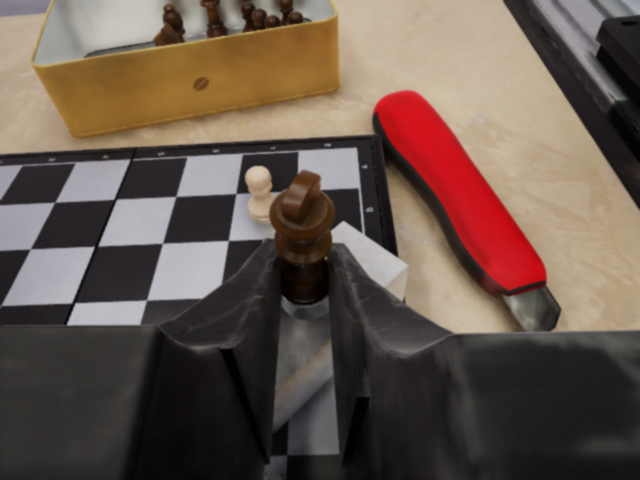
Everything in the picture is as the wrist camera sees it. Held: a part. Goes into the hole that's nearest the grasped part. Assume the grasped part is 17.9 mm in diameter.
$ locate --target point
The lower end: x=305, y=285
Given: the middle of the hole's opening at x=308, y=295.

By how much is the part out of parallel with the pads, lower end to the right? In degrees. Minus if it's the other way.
0
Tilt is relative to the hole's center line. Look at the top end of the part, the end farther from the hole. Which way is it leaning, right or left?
Right
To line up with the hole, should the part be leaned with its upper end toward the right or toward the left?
Its upper end should be leaned toward the left.
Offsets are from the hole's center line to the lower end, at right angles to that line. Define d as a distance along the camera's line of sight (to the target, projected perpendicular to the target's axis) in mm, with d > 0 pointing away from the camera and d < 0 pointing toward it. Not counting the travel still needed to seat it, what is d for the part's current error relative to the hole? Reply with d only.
1
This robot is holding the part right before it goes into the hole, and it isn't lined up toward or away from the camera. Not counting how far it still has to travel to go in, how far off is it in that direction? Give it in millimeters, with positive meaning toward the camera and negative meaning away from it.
-1 mm
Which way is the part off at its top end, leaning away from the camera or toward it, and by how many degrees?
Toward the camera, 9°
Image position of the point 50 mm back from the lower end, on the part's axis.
x=301, y=198
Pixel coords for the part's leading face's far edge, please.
x=302, y=262
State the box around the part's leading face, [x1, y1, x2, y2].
[279, 262, 330, 309]
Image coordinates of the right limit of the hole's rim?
x=336, y=290
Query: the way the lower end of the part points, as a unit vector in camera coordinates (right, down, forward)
[-0.01, 0.51, 0.86]
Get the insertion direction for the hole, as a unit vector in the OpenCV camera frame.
[0.06, 0.63, 0.77]
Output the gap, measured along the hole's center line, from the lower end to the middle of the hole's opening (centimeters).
0.5 cm
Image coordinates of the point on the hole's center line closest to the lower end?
x=307, y=286
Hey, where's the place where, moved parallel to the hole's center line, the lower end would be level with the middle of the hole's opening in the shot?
x=306, y=293
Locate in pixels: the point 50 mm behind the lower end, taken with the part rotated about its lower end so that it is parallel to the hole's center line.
x=288, y=176
